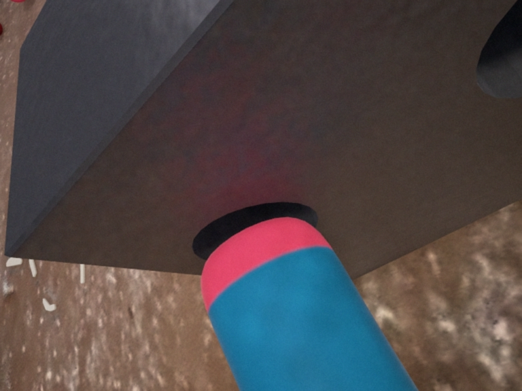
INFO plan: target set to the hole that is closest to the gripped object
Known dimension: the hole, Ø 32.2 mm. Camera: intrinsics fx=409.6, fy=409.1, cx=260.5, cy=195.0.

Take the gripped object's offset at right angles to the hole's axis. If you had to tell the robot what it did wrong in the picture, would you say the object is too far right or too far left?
I'd say it's too far left.

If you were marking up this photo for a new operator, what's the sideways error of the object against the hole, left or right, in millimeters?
Left, 1.3 mm

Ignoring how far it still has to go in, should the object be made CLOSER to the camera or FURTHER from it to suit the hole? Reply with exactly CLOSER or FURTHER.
FURTHER

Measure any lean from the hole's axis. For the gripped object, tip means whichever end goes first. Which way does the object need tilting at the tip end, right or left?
Right

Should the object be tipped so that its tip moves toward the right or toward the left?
Its tip should move toward the right.

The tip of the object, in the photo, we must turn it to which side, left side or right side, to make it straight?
right

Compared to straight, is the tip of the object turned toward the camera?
No

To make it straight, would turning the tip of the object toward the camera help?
Yes
